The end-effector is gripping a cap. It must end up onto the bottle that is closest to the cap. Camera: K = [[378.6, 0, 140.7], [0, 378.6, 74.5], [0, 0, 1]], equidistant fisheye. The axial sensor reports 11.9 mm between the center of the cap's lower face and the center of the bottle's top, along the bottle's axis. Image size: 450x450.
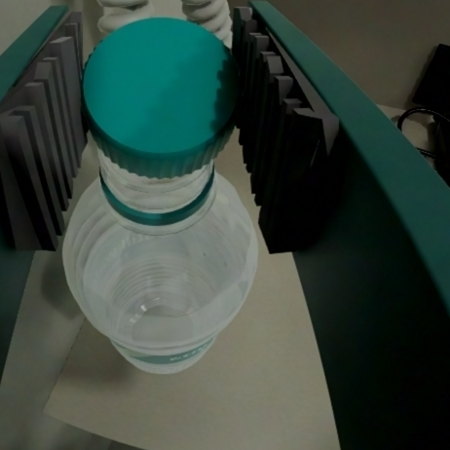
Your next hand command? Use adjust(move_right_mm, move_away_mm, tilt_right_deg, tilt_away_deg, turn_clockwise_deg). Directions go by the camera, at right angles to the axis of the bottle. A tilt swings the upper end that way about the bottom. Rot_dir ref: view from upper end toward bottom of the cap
adjust(-1.6, 0.4, 0, 17, 0)
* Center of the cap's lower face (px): x=161, y=106
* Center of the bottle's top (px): x=155, y=140
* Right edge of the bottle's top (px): x=214, y=137
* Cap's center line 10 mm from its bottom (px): x=161, y=83
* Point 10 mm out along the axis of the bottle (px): x=154, y=111
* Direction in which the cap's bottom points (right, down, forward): [0.05, 0.52, 0.85]
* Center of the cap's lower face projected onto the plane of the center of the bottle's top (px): x=162, y=141
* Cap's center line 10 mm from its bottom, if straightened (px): x=160, y=71
